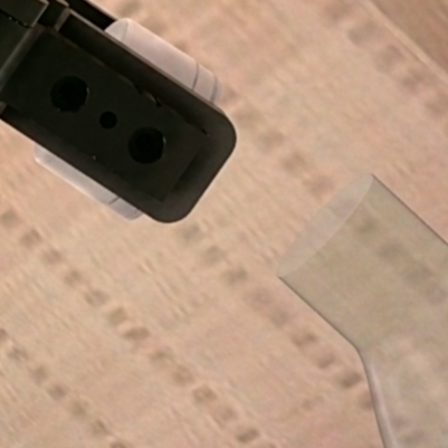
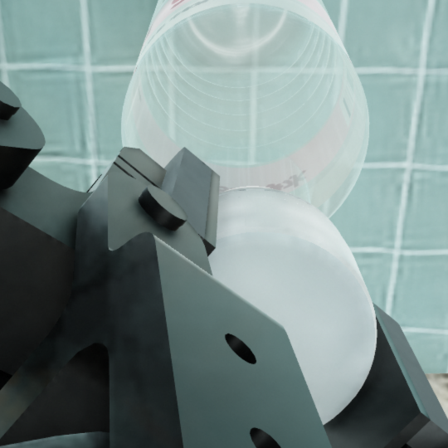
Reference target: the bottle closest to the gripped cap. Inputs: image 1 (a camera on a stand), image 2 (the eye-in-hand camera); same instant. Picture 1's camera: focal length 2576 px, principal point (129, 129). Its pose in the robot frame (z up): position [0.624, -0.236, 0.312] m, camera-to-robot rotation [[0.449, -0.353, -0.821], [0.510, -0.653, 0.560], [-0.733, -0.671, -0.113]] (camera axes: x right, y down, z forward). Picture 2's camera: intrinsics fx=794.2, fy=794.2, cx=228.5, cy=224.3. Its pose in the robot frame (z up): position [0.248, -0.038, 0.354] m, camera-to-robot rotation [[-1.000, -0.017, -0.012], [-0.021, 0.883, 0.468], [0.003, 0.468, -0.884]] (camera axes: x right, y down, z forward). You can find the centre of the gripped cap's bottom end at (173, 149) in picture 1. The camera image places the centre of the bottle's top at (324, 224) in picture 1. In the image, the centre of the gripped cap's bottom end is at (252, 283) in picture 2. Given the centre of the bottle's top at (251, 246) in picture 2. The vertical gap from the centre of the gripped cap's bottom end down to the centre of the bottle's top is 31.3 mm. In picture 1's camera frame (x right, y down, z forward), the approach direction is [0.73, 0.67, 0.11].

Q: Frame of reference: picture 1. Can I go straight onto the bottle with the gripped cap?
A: Not yet. Tilt the gripped cap's rear end 9 degrees toward the top of the picture and 6 degrees away from the viewer, pivoting on its leading end. Shift the gripped cap 8 mm toward the top of the picture and 7 mm away from the viewer. Then push it straight on.
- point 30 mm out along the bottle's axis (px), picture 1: (206, 116)
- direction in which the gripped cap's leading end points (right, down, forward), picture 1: [0.82, 0.54, 0.21]
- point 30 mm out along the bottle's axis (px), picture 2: (256, 337)
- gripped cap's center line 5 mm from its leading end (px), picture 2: (254, 296)
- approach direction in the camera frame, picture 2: [0.00, -0.47, 0.88]
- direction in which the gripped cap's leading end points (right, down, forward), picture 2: [-0.01, -0.30, 0.96]
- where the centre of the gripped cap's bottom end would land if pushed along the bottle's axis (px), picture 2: (248, 194)
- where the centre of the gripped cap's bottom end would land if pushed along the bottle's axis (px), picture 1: (298, 263)
